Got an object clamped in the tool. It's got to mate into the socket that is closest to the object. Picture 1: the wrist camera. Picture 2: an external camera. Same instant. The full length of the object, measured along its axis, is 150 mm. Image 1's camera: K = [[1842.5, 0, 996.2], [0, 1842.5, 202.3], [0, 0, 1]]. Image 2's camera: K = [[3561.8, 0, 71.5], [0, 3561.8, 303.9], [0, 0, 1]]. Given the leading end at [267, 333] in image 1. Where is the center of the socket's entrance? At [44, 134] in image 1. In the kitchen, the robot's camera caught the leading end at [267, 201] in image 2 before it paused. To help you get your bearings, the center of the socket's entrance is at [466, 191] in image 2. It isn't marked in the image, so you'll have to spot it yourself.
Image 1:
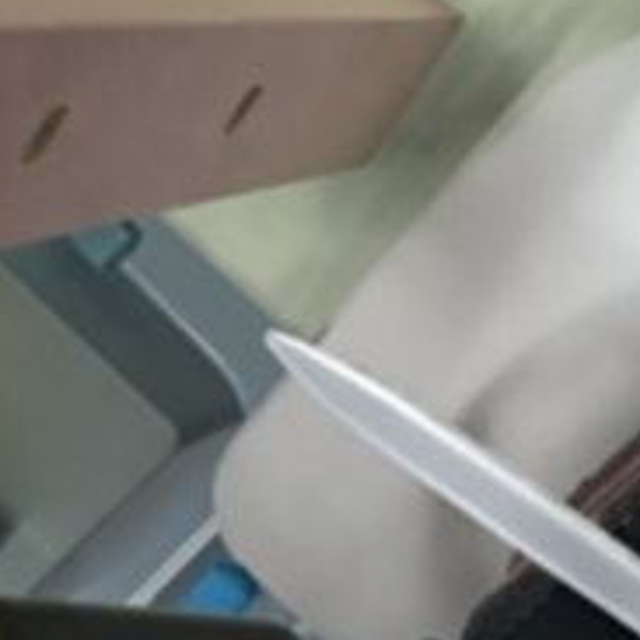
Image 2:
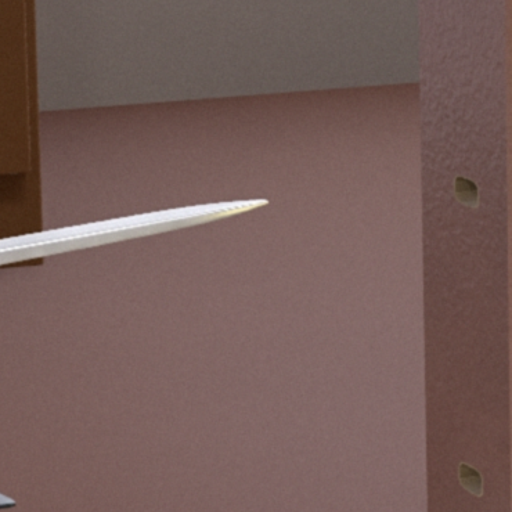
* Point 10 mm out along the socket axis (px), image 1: [137, 201]
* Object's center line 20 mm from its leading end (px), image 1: [455, 465]
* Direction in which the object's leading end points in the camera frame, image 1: [-0.80, -0.59, -0.10]
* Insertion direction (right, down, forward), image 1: [-0.81, -0.58, -0.02]
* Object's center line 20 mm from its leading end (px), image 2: [117, 230]
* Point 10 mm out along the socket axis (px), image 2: [394, 199]
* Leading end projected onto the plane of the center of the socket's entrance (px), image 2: [457, 179]
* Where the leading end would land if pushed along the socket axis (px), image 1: [22, 159]
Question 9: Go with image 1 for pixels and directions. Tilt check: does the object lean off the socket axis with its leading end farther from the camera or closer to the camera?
Closer
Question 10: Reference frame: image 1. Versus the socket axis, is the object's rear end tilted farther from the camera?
Yes
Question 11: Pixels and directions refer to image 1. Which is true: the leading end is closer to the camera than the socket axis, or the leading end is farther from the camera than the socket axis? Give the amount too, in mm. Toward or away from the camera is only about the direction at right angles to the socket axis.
0.0 mm
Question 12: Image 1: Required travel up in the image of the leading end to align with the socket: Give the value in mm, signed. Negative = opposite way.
2.8
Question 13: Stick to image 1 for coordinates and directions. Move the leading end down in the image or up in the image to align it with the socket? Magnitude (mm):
2.8 mm up
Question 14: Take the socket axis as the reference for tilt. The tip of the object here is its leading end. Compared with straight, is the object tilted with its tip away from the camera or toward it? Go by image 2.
It's tilted with its tip toward the camera.
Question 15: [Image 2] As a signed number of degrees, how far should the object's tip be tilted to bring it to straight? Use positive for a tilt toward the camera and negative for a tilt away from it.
-2°
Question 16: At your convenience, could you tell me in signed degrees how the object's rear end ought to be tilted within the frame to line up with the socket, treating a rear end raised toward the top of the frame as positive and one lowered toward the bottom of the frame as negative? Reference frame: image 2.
+4°
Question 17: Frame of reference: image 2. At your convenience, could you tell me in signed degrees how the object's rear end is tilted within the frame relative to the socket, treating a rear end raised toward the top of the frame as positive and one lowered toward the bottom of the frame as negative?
-4°
